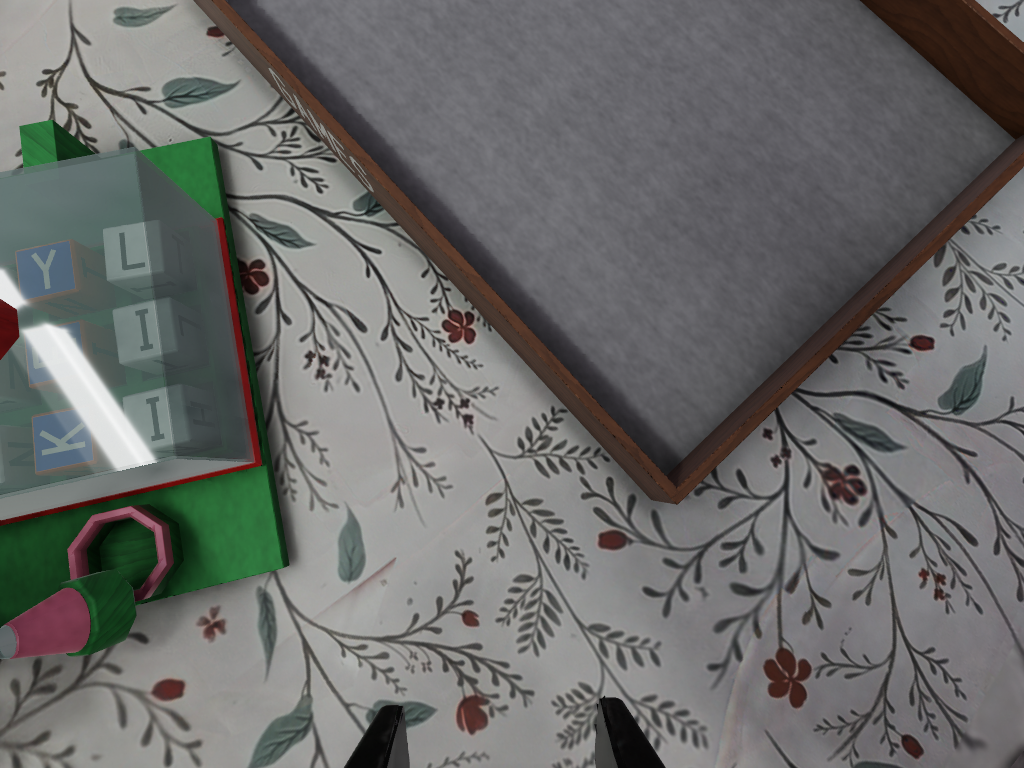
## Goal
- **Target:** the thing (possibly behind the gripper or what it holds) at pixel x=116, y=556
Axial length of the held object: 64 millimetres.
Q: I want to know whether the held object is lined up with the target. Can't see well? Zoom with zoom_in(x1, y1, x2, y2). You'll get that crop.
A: zoom_in(0, 420, 320, 740)
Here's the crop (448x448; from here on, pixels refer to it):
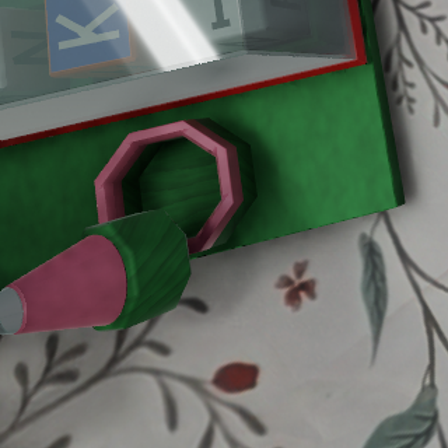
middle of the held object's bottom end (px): (160, 258)
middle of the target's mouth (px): (163, 191)
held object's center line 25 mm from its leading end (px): (23, 305)
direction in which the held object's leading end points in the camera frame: [0.37, 0.02, 0.93]
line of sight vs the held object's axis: 60 deg
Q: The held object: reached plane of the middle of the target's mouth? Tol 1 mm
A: no
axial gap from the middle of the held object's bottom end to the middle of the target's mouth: 11.4 mm
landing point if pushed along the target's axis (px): (193, 247)
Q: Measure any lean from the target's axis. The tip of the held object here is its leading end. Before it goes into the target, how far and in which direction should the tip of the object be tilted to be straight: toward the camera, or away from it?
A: 25° away from the camera
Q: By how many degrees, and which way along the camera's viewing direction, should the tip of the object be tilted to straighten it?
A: 25° away from the camera
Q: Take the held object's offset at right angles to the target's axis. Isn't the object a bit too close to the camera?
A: Yes
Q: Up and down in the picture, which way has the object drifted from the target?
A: Down
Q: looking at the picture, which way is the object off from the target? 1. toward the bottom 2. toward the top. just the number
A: 1
